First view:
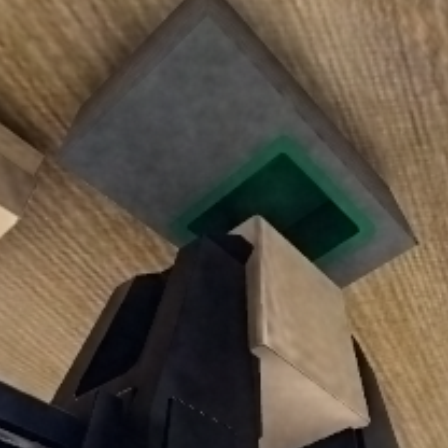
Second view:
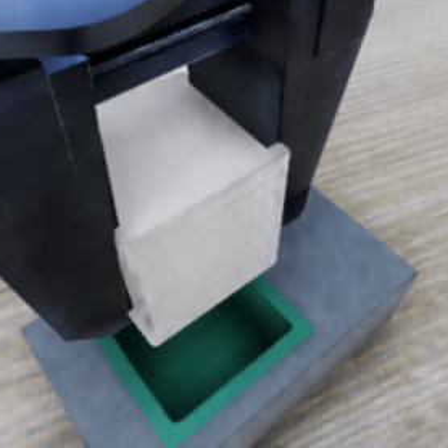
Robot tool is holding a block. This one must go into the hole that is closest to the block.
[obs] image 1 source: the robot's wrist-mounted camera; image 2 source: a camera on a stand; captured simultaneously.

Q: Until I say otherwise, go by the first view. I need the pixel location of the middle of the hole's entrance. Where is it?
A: [274, 228]
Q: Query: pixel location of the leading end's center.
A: [250, 285]
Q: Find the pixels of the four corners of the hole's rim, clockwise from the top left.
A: [184, 226], [283, 150], [362, 230], [268, 289]
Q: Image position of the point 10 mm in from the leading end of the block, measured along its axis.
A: [251, 321]
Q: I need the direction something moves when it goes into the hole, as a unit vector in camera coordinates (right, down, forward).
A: [-0.05, -0.61, 0.79]
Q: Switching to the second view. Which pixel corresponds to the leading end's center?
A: [174, 253]
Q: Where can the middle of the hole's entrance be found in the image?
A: [192, 318]
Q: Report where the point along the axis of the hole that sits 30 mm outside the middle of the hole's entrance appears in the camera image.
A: [184, 240]
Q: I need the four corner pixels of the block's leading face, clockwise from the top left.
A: [75, 245], [191, 181], [278, 262], [152, 351]
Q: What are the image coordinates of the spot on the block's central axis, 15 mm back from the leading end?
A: [168, 204]
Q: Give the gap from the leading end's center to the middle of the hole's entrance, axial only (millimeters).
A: 14.8
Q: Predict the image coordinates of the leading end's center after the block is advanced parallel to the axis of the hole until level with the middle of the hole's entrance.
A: [179, 289]
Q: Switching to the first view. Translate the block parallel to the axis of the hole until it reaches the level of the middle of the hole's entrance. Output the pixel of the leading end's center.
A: [246, 240]
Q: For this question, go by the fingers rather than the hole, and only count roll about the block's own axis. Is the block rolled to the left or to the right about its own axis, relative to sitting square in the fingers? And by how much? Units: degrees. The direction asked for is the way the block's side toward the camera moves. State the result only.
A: 1° right
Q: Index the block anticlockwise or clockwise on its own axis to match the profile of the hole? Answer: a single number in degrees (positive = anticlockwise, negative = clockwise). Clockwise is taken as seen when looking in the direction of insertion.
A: 0
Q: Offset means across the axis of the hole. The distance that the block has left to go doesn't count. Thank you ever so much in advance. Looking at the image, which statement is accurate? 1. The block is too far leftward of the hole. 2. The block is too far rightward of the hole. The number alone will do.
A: 1
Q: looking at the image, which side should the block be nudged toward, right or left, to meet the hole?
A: right
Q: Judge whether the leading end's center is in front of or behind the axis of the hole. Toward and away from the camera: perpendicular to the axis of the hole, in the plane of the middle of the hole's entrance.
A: Behind
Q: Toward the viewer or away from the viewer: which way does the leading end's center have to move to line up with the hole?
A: Toward
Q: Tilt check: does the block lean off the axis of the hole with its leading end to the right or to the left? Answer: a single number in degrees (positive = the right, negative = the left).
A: 4
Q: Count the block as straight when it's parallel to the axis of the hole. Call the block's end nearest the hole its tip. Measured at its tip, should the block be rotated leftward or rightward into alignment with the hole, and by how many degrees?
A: Leftward, 4°
